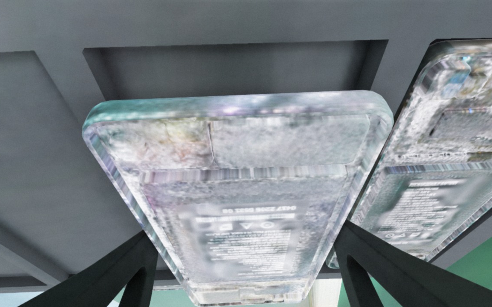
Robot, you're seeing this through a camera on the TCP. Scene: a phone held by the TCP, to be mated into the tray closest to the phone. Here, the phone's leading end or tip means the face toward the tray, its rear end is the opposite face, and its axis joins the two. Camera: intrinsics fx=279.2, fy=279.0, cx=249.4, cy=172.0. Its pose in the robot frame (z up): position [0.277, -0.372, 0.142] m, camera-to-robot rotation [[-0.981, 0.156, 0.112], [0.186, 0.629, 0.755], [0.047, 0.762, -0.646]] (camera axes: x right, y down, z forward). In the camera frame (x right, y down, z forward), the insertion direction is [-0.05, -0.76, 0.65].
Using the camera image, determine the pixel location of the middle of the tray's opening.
(244, 213)

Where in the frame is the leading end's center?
(246, 242)

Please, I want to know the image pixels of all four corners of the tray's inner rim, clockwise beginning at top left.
(80, 46), (387, 36), (302, 273), (191, 278)

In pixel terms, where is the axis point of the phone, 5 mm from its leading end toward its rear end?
(246, 253)

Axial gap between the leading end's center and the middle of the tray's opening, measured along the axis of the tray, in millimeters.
18.1 mm

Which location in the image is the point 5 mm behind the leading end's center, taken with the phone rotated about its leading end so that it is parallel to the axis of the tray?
(246, 252)

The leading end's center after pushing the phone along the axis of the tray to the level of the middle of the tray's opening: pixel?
(245, 209)

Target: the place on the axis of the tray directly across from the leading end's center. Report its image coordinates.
(245, 246)

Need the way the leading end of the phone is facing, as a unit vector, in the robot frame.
[-0.01, -0.03, -1.00]

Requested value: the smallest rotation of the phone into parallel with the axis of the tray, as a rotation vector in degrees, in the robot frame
[1, 0, 0]

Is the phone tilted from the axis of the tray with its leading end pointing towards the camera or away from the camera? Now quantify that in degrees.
2° towards

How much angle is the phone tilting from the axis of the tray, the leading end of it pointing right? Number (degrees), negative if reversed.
0

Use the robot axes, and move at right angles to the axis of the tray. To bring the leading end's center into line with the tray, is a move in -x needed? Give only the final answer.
no

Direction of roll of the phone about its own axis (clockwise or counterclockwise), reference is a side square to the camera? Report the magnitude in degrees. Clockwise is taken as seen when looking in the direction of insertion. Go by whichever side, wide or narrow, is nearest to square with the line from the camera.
0°

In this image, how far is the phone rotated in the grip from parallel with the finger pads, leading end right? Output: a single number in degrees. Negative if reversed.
0

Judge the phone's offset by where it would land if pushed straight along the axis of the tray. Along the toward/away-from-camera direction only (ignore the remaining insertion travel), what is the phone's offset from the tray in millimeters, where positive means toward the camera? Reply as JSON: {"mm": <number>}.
{"mm": 3.6}

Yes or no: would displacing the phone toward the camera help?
No

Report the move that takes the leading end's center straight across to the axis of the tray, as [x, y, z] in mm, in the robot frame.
[1.3, 3.4, 0.0]
